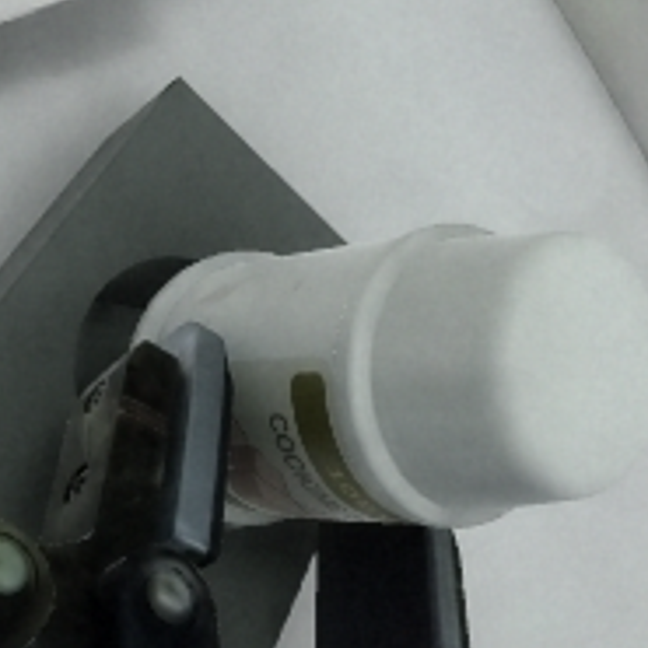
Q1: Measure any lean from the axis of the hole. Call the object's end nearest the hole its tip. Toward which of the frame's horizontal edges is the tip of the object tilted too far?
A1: Toward the top edge
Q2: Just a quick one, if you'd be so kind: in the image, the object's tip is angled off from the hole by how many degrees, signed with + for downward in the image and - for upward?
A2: -10°
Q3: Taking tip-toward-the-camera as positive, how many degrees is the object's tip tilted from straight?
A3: -11 degrees
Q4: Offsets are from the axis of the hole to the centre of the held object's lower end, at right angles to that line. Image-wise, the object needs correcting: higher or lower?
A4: Higher
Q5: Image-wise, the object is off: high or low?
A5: Low
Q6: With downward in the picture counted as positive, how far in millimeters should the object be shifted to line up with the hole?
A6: -2.6 mm
